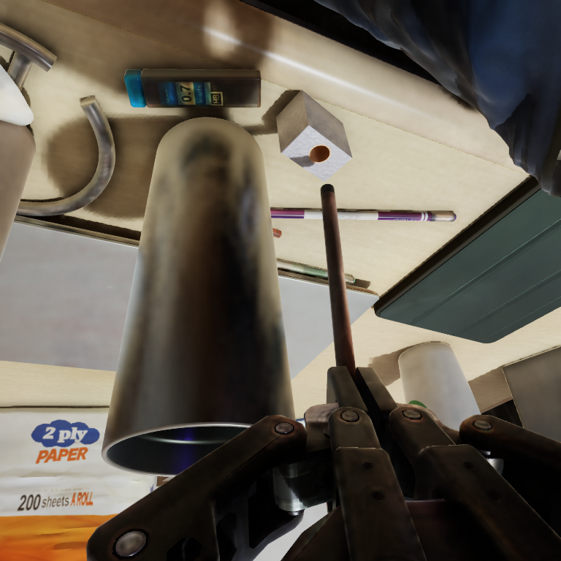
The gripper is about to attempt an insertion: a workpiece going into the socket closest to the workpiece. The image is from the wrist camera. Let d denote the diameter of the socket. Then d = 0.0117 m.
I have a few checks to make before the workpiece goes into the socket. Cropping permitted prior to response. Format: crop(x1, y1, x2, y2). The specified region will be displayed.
crop(260, 110, 380, 230)
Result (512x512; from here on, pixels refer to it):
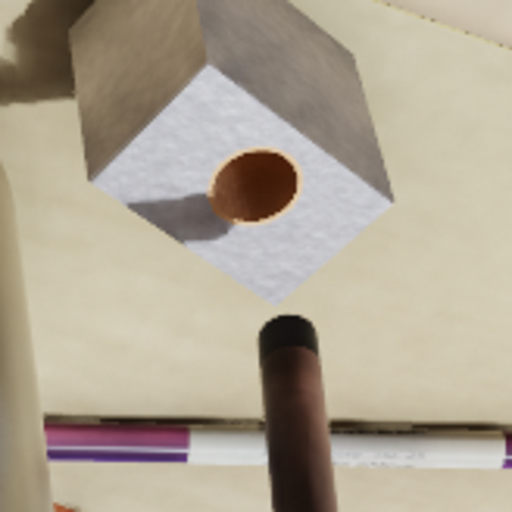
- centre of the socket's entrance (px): (255,186)
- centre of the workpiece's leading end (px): (286,332)
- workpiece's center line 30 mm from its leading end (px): (304,503)
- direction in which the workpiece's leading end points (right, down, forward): [-0.01, -0.81, 0.58]
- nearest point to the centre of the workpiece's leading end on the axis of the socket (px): (281,308)
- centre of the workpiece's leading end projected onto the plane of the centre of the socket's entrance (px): (261,212)
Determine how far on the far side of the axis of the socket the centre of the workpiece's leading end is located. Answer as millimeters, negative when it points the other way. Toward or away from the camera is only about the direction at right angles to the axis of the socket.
4.4
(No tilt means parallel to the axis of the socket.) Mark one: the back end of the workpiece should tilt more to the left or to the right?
right
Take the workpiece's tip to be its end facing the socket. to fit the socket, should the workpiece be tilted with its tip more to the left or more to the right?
left
